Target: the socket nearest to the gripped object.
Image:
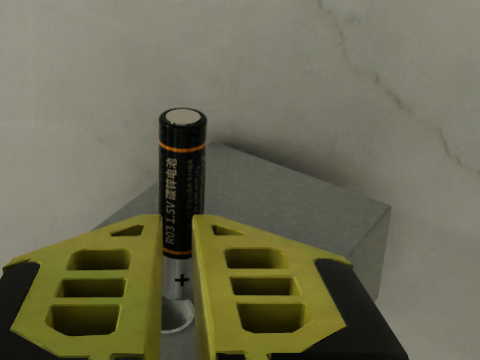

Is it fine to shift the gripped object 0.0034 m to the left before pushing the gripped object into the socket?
Not yet. Swing the gripped object's back end 3.3° nearer to the camera, pivoting on its leading end. Then make that move, and slide it straight in.
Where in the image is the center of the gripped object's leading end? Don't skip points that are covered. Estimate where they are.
(178, 292)
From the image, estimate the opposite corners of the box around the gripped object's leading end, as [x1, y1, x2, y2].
[156, 278, 200, 305]
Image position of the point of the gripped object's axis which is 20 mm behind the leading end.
(180, 217)
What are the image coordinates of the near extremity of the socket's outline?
(163, 330)
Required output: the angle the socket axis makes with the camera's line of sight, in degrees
48.1
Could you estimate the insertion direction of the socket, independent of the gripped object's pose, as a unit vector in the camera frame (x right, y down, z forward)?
[-0.01, 0.89, 0.45]
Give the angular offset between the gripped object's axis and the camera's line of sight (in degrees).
52.7
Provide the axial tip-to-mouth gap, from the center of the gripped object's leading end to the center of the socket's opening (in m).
0.0058
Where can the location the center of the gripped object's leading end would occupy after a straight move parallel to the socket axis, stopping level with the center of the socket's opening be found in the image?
(178, 311)
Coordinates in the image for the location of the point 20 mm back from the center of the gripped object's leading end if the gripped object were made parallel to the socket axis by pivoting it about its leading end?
(179, 220)
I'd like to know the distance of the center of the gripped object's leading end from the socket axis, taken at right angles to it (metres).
0.0034
